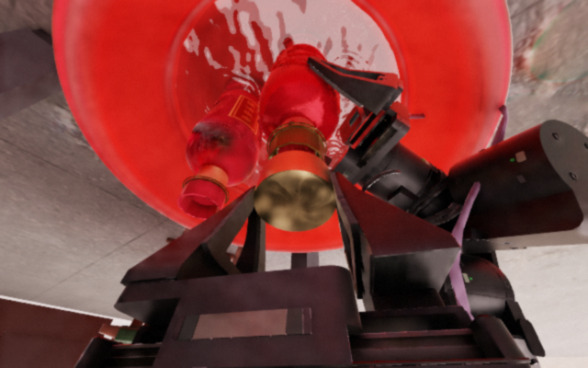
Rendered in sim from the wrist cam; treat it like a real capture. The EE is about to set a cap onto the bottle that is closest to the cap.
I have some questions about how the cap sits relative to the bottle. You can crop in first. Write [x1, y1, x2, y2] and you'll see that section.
[250, 100, 360, 210]
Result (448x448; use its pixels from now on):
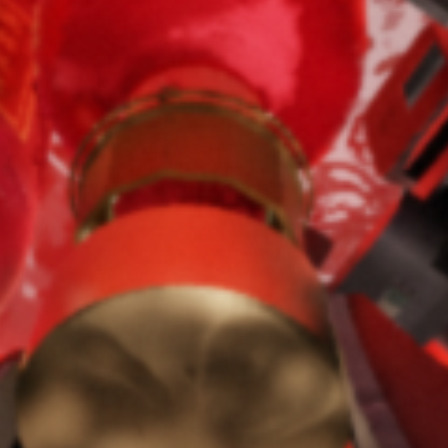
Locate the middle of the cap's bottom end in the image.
[186, 334]
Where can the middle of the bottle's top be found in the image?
[186, 268]
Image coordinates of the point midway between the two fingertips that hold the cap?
[186, 350]
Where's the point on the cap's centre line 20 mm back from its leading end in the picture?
[183, 418]
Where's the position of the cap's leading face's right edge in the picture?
[332, 341]
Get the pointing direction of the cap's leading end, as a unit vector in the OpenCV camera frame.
[0.03, -0.61, 0.79]
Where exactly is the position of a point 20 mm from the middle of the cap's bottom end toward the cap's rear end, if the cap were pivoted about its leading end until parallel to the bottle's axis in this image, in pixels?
[182, 432]
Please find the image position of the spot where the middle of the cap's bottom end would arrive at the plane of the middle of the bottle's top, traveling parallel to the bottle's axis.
[190, 259]
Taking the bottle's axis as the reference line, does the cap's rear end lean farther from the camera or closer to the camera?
Closer
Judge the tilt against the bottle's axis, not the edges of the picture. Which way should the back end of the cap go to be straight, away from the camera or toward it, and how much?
Away from the camera, 9 degrees.
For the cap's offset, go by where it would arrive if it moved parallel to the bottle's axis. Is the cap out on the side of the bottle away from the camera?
No
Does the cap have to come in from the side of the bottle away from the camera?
No
